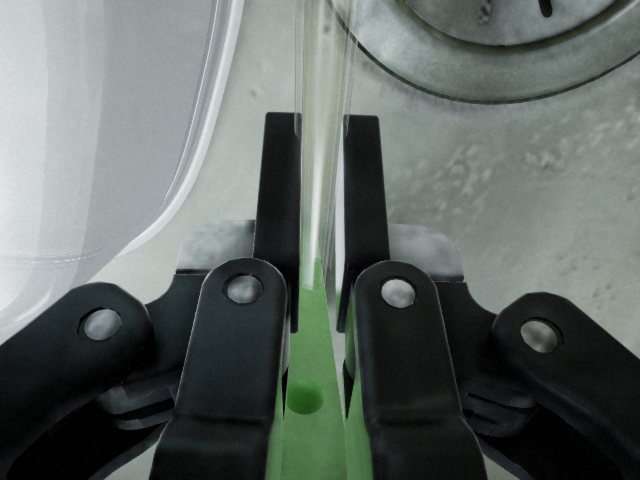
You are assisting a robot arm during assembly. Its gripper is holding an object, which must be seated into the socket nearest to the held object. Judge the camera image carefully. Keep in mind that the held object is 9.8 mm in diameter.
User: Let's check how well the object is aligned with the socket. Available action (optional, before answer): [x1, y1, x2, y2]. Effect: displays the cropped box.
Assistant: [120, 80, 510, 470]
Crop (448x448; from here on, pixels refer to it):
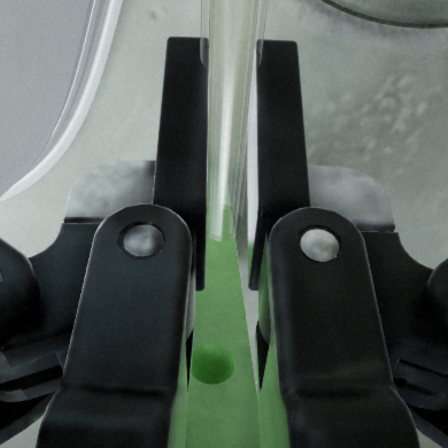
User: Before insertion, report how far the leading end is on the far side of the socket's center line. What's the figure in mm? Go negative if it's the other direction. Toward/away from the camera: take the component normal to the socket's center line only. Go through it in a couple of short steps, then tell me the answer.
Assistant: Leading end at (220, 222), socket at (212, 363)
Gap along the axis ≈ 22.4 mm
Pushed straight in, it lands at (218, 287)
Its miss has a component of 75.6 px away from the camera
Scale that way ≈ 3.44 px/mm
Offset = 75.6 / 3.44 = 22.0 mm
So: 22.0
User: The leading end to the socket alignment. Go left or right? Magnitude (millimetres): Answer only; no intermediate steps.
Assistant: 0.9 mm left
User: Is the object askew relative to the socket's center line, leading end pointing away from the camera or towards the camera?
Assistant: away
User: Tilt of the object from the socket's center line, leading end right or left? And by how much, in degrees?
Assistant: 1 deg left
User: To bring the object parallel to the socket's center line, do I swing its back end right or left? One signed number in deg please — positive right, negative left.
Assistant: -1
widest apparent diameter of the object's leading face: 43 px
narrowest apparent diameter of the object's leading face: 37 px
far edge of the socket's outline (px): (212, 343)
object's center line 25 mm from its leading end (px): (224, 156)
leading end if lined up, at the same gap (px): (214, 298)
